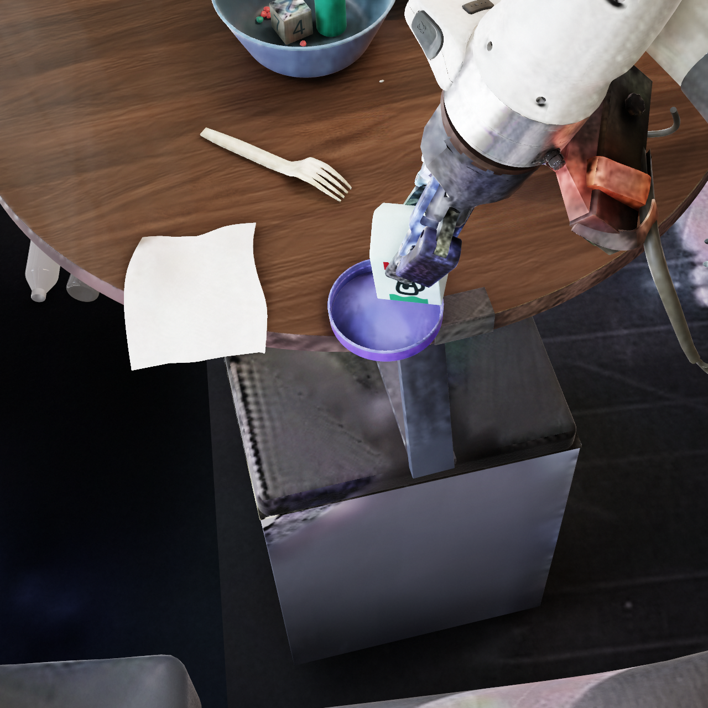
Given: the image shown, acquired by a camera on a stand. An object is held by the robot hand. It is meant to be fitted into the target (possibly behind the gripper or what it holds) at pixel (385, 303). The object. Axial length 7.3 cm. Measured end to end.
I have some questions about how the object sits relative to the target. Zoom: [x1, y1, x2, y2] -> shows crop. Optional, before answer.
[220, 120, 550, 450]
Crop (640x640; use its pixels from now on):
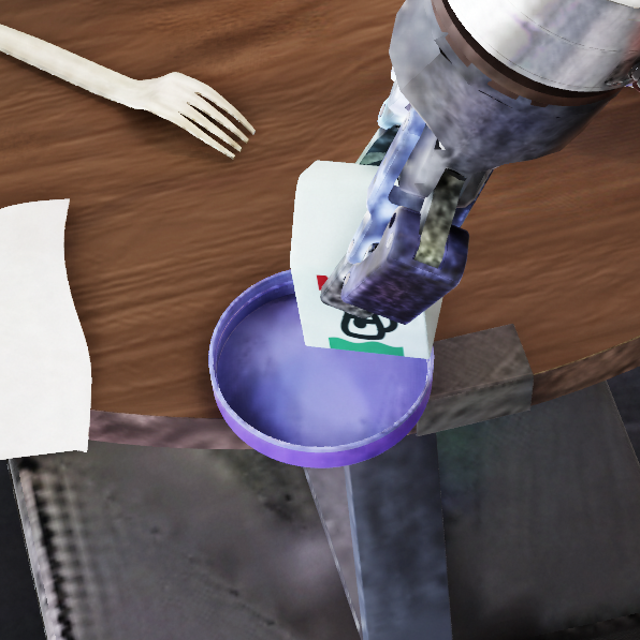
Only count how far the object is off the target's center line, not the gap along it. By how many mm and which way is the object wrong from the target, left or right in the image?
24 mm right
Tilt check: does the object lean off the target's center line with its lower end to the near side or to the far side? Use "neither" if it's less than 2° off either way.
neither
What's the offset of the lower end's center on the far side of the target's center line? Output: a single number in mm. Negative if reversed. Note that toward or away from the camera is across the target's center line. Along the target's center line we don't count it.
-1
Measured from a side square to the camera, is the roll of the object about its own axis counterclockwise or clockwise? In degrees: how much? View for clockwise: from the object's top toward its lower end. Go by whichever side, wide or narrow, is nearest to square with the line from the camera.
18° clockwise
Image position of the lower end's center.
(379, 301)
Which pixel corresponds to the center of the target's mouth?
(320, 356)
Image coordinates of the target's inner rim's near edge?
(320, 448)
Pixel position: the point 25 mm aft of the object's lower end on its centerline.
(373, 264)
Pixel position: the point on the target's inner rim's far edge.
(321, 268)
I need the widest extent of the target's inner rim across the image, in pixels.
218
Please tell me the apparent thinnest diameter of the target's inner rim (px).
176
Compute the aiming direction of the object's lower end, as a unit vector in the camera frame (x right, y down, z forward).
[0.13, 0.53, 0.84]
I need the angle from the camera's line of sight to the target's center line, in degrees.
35
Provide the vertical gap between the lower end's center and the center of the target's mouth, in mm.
39
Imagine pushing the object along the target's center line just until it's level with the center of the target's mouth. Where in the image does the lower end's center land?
(378, 357)
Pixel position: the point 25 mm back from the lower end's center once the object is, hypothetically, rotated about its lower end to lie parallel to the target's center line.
(379, 263)
